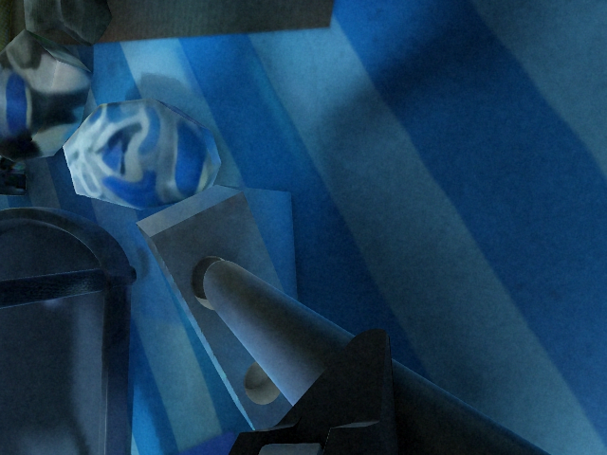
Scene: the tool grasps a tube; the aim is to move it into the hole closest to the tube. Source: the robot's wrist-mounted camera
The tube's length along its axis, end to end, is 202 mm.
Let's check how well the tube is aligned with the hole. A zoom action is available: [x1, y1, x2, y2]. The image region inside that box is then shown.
[160, 210, 390, 440]
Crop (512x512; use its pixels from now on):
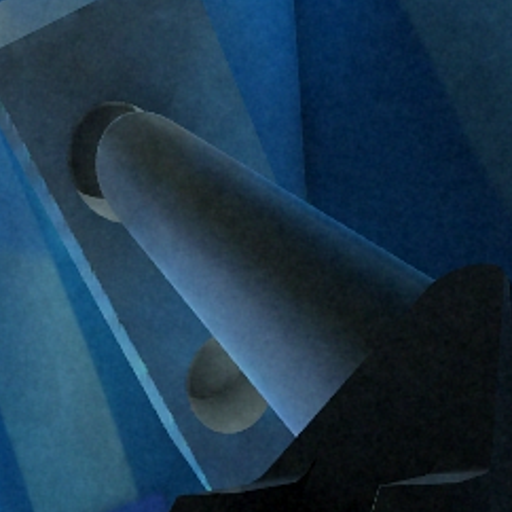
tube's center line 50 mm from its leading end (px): [220, 235]
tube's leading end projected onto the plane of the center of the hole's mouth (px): [129, 155]
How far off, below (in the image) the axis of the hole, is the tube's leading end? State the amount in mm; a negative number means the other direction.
-1.6
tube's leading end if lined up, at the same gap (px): [146, 184]
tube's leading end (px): [153, 176]
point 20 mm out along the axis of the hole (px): [151, 189]
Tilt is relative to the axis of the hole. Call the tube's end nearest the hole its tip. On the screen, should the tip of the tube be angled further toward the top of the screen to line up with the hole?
Yes
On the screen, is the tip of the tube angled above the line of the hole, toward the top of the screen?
No
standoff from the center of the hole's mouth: 16.2 mm
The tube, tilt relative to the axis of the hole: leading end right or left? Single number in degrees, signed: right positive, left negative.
7
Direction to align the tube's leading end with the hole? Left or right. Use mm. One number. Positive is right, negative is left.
-1.8
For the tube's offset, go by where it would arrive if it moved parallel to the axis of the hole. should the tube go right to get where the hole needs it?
no
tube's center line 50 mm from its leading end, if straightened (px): [251, 259]
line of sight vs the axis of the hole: 27°
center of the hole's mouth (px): [122, 163]
